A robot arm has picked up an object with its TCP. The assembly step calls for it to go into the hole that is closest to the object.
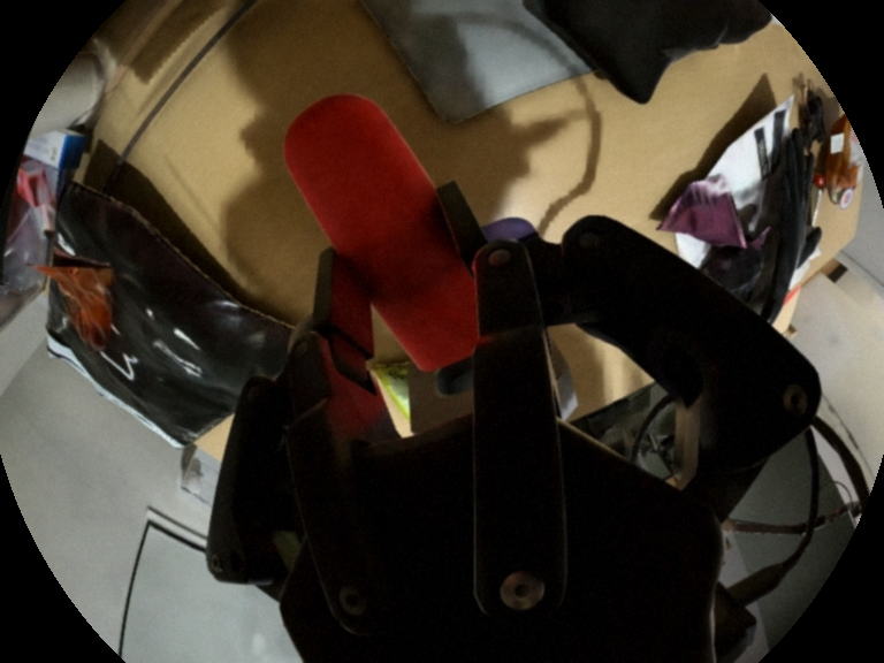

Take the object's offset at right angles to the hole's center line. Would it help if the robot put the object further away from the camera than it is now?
Yes

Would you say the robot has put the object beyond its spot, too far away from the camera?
No
